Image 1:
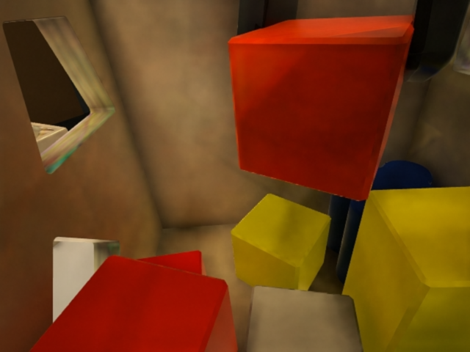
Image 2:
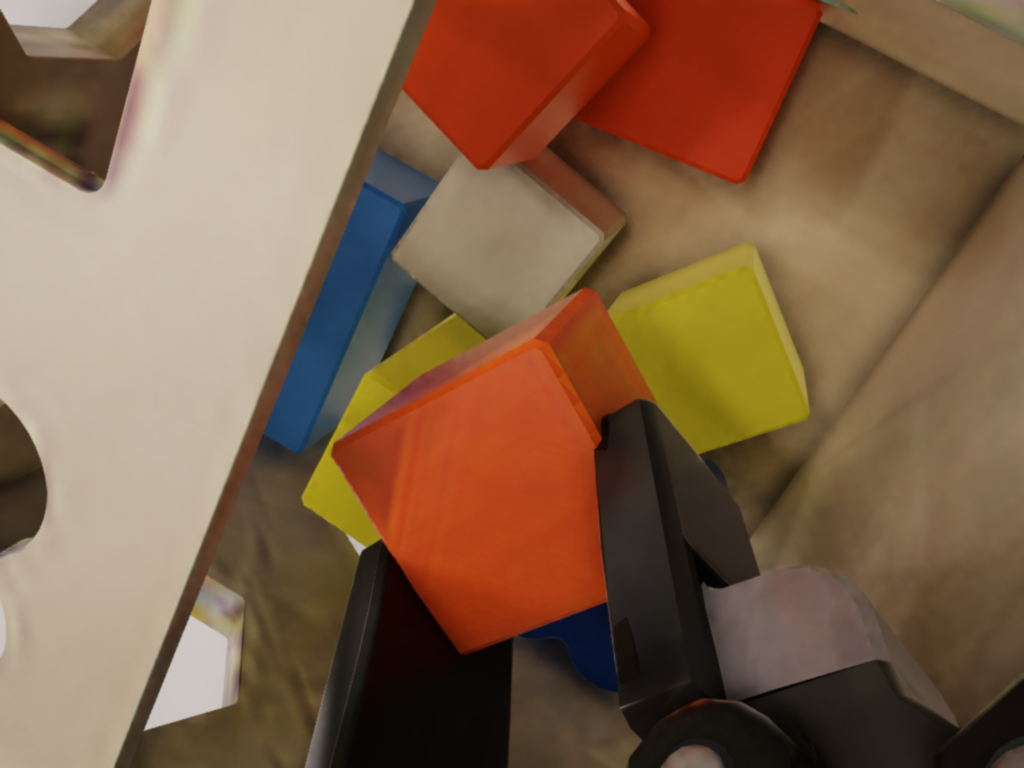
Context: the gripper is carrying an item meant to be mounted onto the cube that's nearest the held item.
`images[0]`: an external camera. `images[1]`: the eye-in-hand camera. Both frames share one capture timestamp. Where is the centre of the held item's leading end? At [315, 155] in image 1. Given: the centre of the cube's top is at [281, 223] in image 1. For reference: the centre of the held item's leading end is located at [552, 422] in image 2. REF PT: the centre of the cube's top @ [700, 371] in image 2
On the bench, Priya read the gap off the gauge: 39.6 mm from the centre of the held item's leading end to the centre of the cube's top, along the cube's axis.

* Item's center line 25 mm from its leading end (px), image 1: [326, 44]
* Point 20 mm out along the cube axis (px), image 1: [282, 181]
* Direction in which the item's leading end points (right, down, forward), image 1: [0.08, 0.82, 0.56]
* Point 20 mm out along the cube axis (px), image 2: [691, 409]
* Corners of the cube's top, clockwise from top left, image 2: [591, 325], [751, 262], [813, 419], [654, 470]
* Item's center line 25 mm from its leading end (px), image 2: [502, 498]
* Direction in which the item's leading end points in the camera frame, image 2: [0.26, -0.29, 0.92]
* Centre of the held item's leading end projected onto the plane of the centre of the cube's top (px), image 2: [602, 347]
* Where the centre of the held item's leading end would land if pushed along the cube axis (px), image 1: [304, 258]
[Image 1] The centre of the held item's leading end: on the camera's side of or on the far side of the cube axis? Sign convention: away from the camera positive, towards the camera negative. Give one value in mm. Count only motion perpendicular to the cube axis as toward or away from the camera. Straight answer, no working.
-15.2
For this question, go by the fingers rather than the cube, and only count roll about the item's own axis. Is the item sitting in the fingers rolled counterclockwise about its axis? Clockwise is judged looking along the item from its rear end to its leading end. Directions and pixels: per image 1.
No
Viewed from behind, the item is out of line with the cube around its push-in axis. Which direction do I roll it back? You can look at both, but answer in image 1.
Clockwise
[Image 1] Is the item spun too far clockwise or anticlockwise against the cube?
anticlockwise
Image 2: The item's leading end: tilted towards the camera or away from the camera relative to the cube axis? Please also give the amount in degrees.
0°
